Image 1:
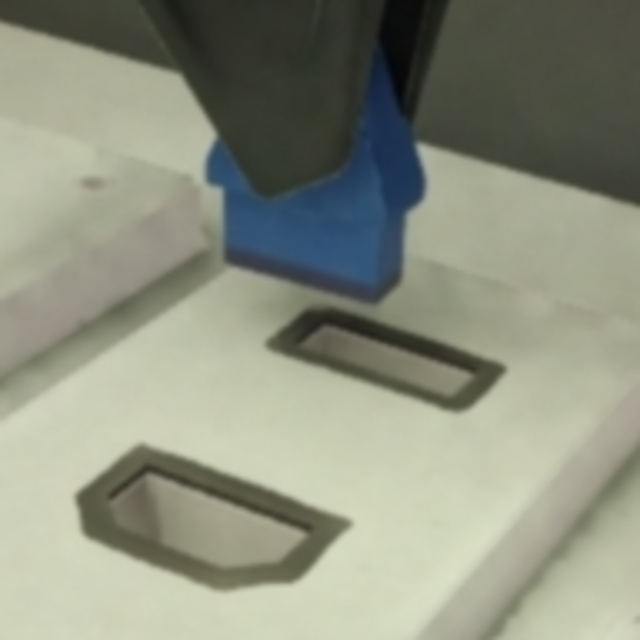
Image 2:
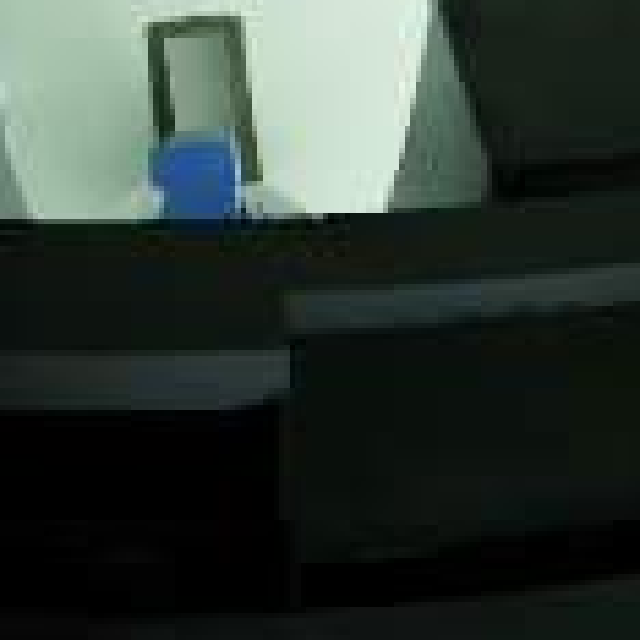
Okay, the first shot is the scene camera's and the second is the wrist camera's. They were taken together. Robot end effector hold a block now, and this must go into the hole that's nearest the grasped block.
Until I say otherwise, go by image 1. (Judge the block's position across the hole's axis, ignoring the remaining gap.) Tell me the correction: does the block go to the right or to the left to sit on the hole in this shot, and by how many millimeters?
To the right, 8.7 millimeters

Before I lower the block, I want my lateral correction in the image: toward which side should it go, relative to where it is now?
The right.

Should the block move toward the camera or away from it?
toward

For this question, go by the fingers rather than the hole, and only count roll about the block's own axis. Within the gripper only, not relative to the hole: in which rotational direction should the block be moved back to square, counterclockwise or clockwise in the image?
Clockwise
